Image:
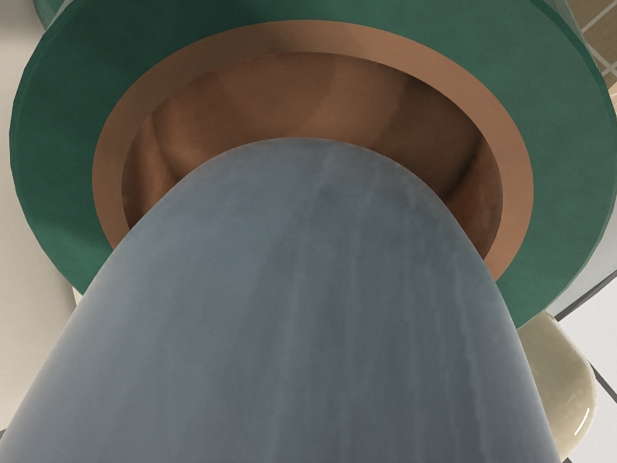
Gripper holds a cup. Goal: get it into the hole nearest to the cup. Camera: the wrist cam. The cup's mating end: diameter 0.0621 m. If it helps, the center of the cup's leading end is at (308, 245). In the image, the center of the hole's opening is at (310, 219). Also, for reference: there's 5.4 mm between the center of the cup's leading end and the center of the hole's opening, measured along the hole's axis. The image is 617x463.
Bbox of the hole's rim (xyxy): [121, 51, 502, 334]
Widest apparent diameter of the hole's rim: 381 px
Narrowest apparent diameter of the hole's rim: 281 px
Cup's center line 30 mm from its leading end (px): (292, 409)
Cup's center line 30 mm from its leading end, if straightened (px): (298, 404)
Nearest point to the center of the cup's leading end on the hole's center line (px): (309, 241)
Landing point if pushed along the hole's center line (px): (309, 223)
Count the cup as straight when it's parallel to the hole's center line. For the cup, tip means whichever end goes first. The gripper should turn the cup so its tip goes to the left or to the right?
So the tip goes to the left.
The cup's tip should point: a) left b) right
a
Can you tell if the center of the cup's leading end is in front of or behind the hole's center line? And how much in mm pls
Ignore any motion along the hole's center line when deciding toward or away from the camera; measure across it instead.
Behind, 1 mm
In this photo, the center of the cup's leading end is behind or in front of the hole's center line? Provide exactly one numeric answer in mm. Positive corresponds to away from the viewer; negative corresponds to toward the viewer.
1
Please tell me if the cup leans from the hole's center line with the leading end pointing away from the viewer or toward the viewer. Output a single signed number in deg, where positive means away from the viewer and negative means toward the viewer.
-3
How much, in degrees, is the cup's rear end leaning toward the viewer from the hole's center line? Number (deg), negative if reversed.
-3
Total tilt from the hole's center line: 3 deg
